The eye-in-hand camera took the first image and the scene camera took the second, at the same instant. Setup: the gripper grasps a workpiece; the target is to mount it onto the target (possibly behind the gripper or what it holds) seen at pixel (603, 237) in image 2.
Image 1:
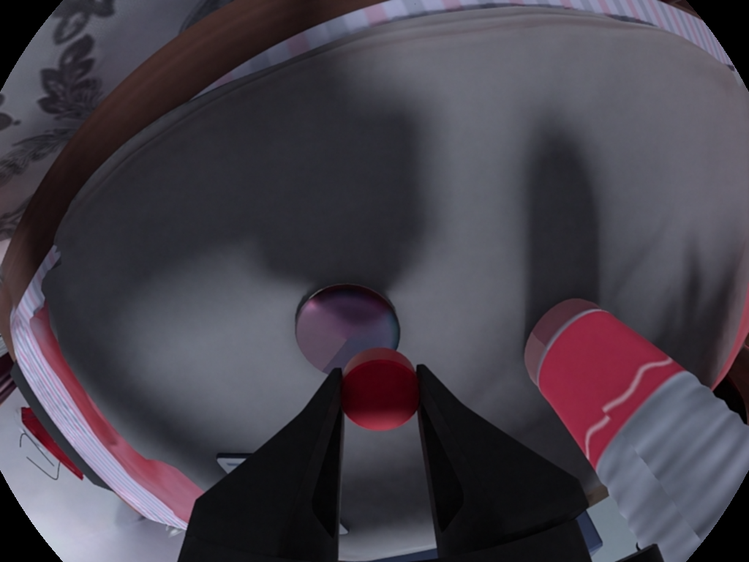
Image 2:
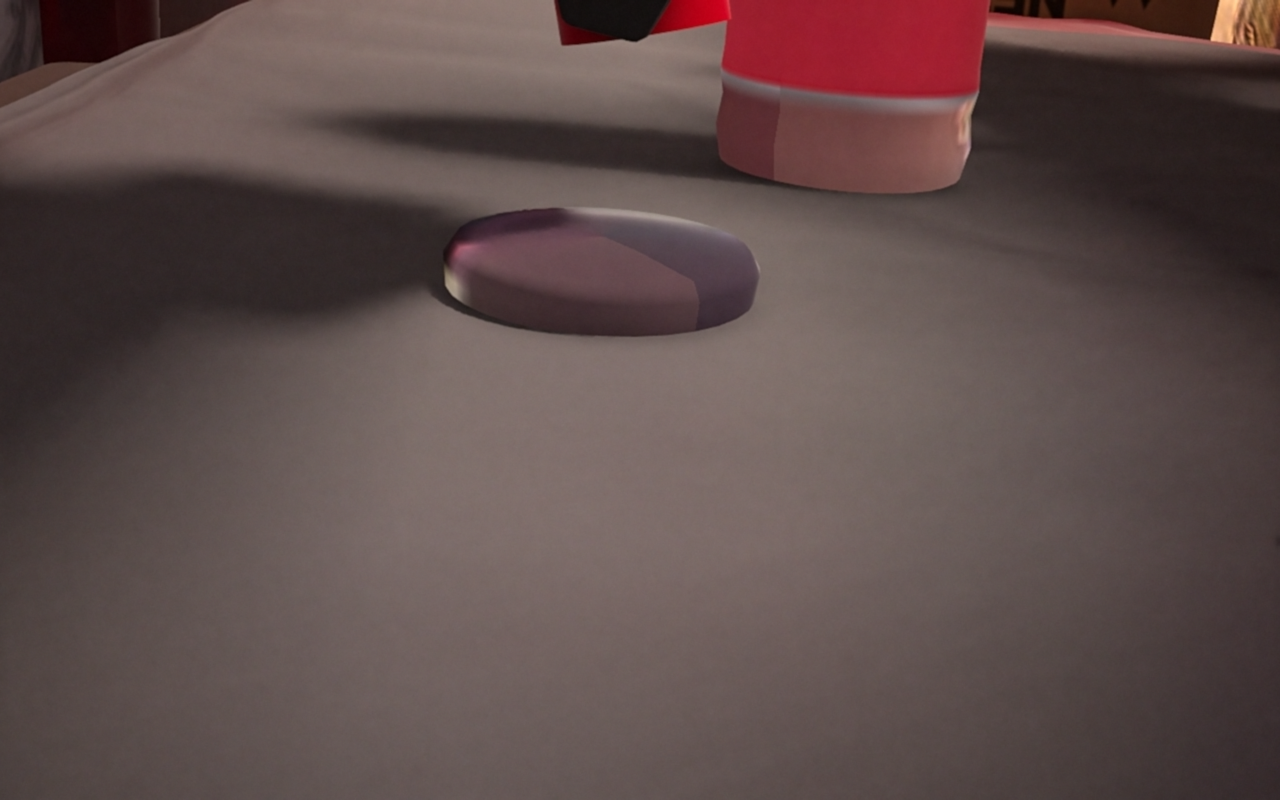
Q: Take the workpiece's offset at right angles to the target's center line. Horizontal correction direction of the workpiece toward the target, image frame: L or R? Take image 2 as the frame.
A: L
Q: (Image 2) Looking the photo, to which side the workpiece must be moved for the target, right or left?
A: Left
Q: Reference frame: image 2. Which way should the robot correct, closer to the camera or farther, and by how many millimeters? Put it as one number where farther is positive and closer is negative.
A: -14.8 mm
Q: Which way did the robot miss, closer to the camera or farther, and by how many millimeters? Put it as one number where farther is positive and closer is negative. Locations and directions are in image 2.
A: +14.8 mm
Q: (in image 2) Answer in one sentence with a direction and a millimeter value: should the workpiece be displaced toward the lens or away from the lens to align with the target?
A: It should be displaced 14.8 mm toward the lens.
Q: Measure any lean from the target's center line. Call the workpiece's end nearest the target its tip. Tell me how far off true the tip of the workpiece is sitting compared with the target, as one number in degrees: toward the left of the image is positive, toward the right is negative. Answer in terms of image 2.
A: -12°
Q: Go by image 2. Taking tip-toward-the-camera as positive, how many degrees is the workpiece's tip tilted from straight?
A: 4 degrees
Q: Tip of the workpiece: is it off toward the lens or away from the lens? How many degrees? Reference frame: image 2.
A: Toward the lens, 4°
